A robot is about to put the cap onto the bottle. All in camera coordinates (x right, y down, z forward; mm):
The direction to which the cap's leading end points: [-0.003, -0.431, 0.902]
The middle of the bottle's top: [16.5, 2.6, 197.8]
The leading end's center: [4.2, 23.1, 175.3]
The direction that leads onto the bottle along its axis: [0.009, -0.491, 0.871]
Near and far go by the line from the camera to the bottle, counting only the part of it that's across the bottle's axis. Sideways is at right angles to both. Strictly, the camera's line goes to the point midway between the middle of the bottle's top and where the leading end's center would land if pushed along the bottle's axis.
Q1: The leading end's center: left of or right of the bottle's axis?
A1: Left

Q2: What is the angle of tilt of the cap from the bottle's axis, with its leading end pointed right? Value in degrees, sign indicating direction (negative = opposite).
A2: -1.1

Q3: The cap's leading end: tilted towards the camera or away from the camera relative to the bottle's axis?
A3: Away

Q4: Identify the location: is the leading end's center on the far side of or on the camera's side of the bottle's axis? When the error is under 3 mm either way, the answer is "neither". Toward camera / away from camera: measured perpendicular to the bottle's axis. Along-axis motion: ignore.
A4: Far side
